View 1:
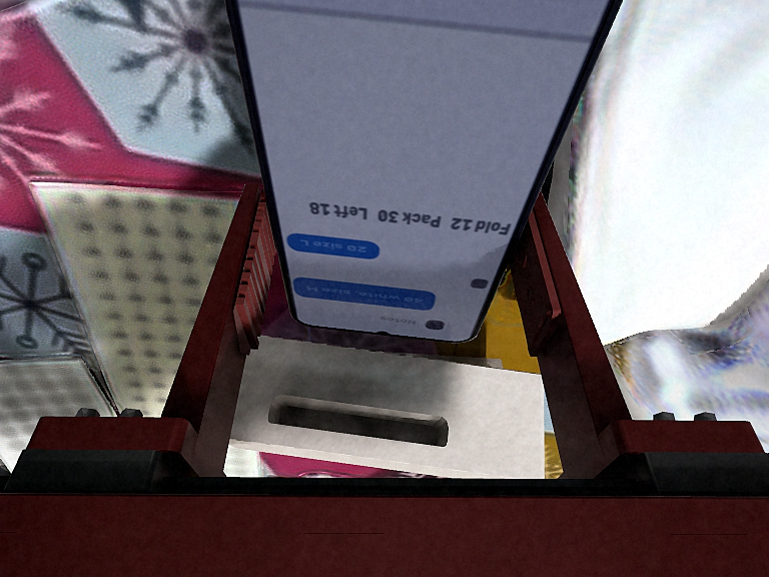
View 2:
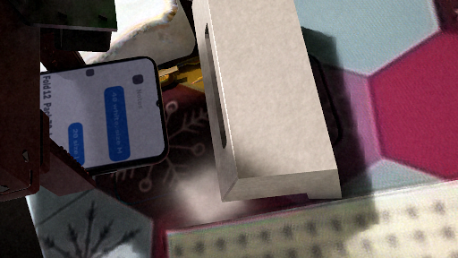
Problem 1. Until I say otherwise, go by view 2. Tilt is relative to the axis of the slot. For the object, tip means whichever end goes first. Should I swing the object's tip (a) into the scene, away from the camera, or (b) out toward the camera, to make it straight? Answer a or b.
a

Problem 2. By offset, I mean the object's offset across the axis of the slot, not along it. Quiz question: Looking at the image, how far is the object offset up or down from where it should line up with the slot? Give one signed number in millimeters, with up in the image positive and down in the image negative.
-11 mm

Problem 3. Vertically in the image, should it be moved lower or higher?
Higher

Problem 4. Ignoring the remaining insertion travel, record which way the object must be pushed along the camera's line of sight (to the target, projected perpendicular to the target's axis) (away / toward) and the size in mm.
Toward, 31 mm

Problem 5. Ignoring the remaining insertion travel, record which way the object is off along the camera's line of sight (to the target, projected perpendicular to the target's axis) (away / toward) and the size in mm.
Away, 31 mm

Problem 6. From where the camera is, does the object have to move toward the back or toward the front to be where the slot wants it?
front

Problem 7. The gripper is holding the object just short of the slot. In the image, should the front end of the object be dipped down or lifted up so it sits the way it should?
down

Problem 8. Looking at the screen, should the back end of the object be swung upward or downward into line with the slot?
upward
